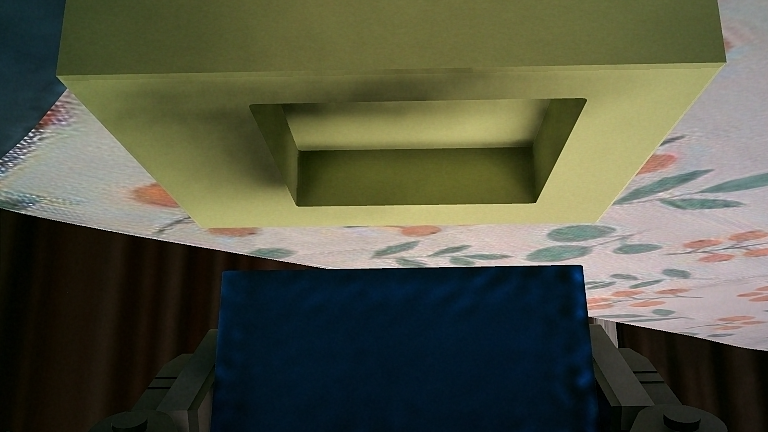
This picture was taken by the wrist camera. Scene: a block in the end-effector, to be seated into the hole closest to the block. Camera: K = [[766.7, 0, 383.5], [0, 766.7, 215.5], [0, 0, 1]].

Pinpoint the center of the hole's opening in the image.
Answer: (416, 162)
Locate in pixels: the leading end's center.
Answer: (403, 315)
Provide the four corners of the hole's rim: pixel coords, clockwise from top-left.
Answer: (247, 104), (588, 97), (535, 203), (296, 206)
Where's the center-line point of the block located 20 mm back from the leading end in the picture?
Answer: (405, 411)
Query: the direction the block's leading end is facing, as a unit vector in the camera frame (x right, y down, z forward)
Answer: [-0.01, -0.92, 0.38]
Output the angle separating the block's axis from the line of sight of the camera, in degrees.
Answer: 75.0°
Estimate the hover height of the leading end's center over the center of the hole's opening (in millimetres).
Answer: 36 mm
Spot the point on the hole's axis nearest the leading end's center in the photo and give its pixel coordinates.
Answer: (418, 317)
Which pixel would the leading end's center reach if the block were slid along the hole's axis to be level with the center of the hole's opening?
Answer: (402, 157)
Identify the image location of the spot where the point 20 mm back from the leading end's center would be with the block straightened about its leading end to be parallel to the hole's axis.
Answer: (404, 412)
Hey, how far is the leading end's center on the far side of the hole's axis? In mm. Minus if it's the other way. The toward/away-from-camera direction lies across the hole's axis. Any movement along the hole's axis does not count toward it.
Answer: -3
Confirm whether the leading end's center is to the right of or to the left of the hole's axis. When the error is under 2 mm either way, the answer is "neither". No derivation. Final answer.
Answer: left
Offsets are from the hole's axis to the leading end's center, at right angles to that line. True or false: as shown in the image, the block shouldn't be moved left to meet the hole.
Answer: True
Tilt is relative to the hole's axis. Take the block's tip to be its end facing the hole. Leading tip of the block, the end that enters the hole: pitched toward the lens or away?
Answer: Away
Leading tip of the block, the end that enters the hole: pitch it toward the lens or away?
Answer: Toward the lens
